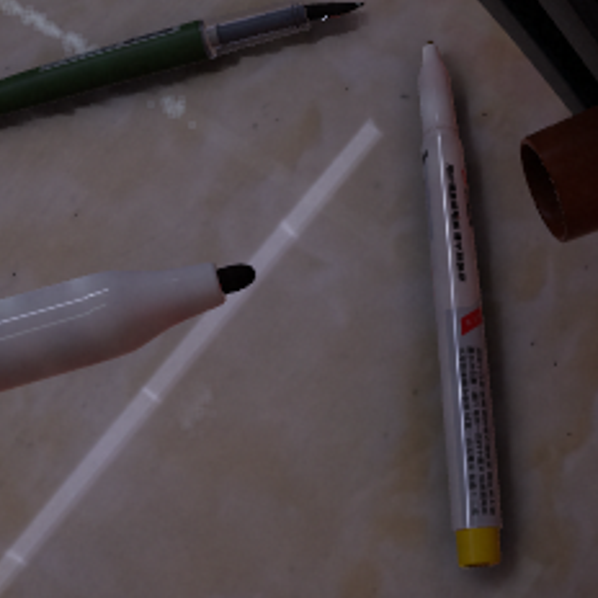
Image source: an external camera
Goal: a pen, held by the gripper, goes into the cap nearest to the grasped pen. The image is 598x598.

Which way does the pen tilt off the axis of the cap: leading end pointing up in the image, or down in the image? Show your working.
Leading end at (255, 271)
20 mm back along its center line: (54, 330)
If it were straight, that would be at (62, 343)
The difference has a component of 14.9 px up in the image
At about 10.58 px/mm, that's 14.9 / 10.58 = 1.4 mm
Its back end leans asin(1.4 / 20) = 4° that way, so its leading end points down in the image
Final answer: down

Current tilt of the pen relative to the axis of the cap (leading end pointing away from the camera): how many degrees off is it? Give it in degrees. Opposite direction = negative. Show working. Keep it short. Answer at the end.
Leading end at (255, 271)
20 mm back along its center line: (54, 330)
If it were straight, that would be at (62, 343)
The difference has a component of 4.5 px toward the camera
At about 3.61 px/mm, that's 4.5 / 3.61 = 1.2 mm
Its back end leans asin(1.2 / 20) = 3° that way, so its leading end points away from the camera
Final answer: 3

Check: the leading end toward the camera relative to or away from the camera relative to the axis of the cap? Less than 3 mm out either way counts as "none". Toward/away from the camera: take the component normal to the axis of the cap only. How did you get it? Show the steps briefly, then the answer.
Leading end at (255, 271), cap at (542, 191)
Gap along the axis ≈ 27.6 mm
Pushed straight in, it lands at (533, 164)
Its miss has a component of 1.8 px toward the camera
Scale that way ≈ 2.48 px/mm
Offset = 1.8 / 2.48 = 0.7 mm
Final answer: none
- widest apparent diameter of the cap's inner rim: 99 px
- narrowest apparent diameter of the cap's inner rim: 23 px
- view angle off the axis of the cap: 77°
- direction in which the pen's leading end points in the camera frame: [0.96, -0.29, 0.08]
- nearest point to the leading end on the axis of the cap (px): (266, 297)
